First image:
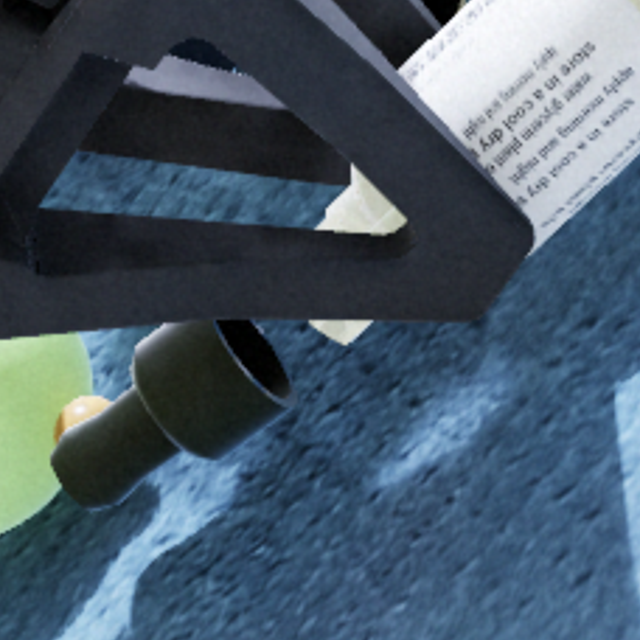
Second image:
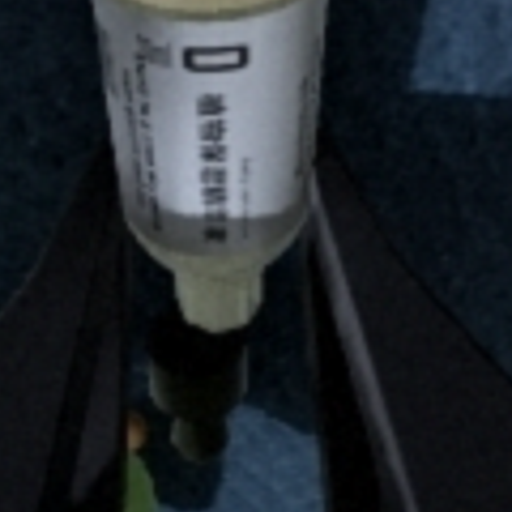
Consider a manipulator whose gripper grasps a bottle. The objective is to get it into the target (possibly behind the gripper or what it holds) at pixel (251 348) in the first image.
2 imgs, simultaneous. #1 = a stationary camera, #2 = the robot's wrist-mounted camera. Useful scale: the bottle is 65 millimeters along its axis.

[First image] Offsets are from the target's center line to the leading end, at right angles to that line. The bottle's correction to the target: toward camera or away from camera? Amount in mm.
Away from camera, 5.0 mm.

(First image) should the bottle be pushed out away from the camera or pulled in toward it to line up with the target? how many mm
pushed out away from the camera, 5.0 mm

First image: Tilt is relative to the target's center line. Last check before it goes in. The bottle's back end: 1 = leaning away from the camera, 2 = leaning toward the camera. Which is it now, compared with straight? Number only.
2

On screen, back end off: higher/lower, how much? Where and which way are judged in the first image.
Higher, 6°
